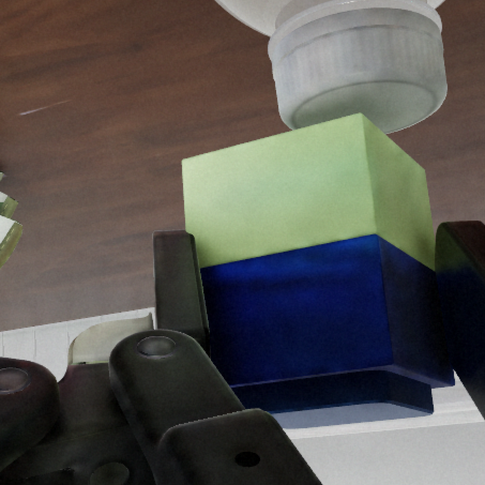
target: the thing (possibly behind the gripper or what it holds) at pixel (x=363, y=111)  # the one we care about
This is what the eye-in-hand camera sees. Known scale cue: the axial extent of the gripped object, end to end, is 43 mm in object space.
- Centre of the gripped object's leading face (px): [306, 164]
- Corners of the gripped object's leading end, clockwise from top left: [180, 159], [361, 111], [425, 168], [263, 205]
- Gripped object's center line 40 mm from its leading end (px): [330, 398]
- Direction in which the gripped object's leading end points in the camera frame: [-0.04, -0.95, 0.32]
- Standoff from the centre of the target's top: 6.0 mm
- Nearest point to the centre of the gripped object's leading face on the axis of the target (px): [367, 145]
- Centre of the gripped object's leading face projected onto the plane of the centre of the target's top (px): [302, 131]
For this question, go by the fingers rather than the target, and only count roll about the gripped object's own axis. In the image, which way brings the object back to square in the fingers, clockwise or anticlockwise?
clockwise
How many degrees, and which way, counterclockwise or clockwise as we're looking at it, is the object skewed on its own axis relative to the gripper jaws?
32 degrees counterclockwise
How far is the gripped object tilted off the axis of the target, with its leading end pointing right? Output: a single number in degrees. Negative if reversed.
1
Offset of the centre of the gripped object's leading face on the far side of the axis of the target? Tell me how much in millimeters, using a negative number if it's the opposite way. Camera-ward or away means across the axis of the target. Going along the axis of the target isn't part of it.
5.2
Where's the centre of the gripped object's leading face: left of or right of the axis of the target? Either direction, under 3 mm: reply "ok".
Left
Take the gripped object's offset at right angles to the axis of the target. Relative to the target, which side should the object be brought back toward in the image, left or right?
Right
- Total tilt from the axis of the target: 1 degree
